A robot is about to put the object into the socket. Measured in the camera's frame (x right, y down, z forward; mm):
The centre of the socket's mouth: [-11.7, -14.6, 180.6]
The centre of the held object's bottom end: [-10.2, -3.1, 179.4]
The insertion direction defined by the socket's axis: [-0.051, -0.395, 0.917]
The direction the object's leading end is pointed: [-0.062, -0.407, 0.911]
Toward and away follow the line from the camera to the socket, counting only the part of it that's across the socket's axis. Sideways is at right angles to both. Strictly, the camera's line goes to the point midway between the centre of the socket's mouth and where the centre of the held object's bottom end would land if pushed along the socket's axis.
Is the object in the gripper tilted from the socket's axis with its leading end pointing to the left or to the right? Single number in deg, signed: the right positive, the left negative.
-0.7
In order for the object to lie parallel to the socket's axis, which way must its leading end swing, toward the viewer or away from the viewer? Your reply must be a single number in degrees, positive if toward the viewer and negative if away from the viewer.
-0.7
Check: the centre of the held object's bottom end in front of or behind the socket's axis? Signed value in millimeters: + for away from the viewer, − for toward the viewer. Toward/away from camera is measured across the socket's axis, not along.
10
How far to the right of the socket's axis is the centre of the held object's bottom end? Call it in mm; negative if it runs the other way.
2
